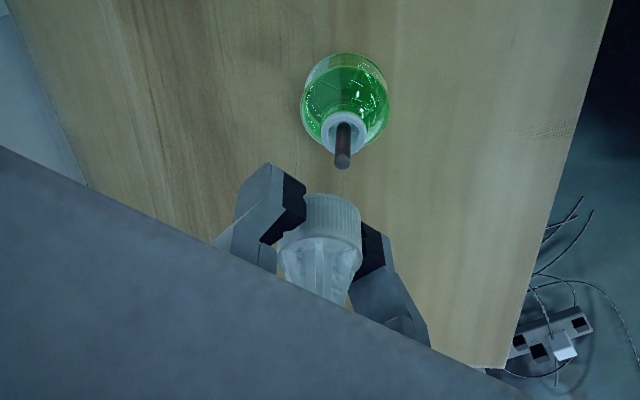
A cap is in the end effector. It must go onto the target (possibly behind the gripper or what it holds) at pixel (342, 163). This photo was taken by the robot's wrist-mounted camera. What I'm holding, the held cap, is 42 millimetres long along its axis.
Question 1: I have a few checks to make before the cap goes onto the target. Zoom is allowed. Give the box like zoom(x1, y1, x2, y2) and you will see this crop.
zoom(220, 110, 420, 310)
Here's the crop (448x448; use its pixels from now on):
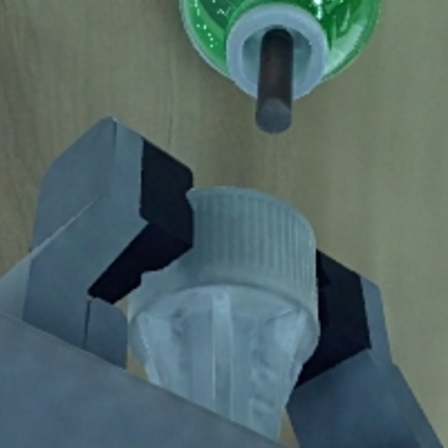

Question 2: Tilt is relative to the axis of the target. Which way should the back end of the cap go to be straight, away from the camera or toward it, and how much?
Toward the camera, 12 degrees.

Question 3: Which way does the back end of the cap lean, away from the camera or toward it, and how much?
Away from the camera, 12 degrees.

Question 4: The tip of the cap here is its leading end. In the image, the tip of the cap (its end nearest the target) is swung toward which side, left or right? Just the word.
left

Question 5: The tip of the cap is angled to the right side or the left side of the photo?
It is angled to the left side.

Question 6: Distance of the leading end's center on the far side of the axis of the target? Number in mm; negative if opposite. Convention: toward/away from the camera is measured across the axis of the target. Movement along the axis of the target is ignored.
1

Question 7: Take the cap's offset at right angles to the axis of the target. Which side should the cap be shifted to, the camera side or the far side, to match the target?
The camera side, 1 mm.
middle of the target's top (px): (273, 119)
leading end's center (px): (222, 246)
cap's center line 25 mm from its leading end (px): (223, 386)
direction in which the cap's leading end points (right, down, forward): [-0.01, -0.74, 0.67]
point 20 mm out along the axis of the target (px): (270, 180)
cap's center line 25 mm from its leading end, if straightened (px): (209, 361)
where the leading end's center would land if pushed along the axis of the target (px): (236, 121)
